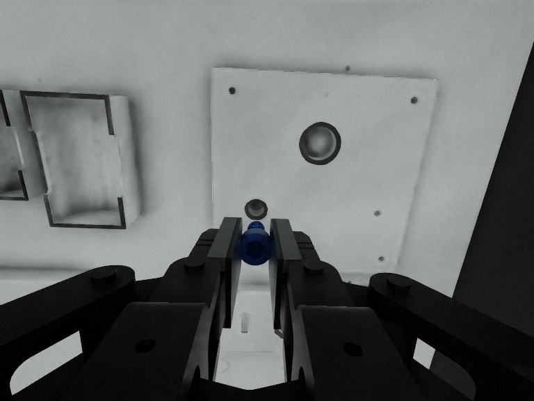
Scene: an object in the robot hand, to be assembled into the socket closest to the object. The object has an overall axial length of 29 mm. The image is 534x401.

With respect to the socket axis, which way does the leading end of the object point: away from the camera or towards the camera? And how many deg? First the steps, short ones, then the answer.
If it were straight, the object would be seen about 25° from end-on
It's seen about 15° from end-on
Its rear end leans 25 - 15 = 10° towards the camera, so its leading end points away from the camera
So: away, 10°
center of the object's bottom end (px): (256,229)
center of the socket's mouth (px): (256,209)
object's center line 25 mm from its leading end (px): (255,246)
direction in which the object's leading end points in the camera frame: [-0.03, -0.16, 0.99]
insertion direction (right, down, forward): [-0.03, -0.33, 0.94]
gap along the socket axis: 25.9 mm
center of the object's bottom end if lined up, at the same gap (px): (255,229)
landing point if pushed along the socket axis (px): (256,209)
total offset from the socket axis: 0.3 mm
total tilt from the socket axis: 10°
